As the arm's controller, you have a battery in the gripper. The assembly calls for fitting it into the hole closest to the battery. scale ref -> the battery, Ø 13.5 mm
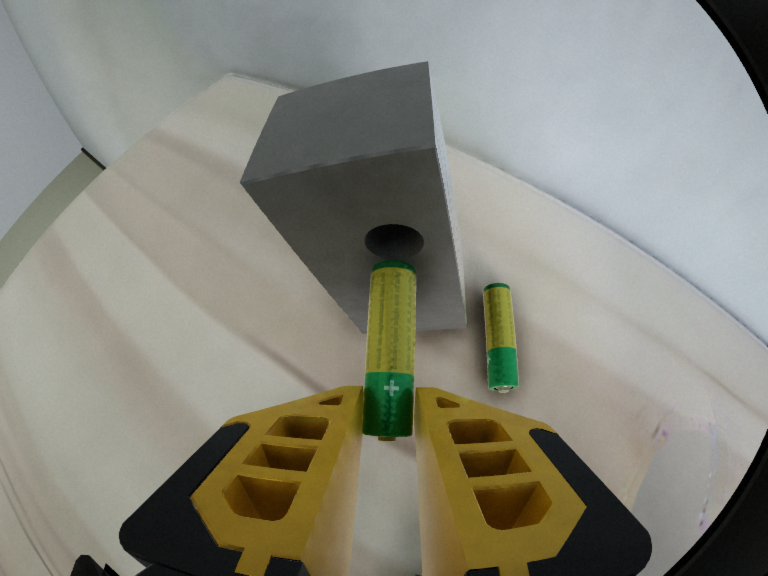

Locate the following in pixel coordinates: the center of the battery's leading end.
(393, 267)
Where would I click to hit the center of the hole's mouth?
(394, 242)
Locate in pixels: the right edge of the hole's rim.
(424, 244)
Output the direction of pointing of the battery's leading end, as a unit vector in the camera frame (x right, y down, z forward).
[0.04, -0.93, 0.36]
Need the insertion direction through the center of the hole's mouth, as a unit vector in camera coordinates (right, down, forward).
[0.05, -0.88, 0.47]
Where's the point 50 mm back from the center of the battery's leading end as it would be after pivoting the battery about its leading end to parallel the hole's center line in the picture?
(385, 439)
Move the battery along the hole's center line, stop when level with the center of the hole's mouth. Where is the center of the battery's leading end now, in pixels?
(394, 260)
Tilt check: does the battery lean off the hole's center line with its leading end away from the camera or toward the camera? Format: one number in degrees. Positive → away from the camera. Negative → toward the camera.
-7.3
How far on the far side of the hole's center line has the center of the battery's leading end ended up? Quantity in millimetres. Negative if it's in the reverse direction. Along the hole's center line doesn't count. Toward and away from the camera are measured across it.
9.4
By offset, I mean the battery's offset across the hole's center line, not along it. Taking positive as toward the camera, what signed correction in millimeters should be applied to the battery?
+9.4 mm
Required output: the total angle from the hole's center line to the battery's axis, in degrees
7.3°
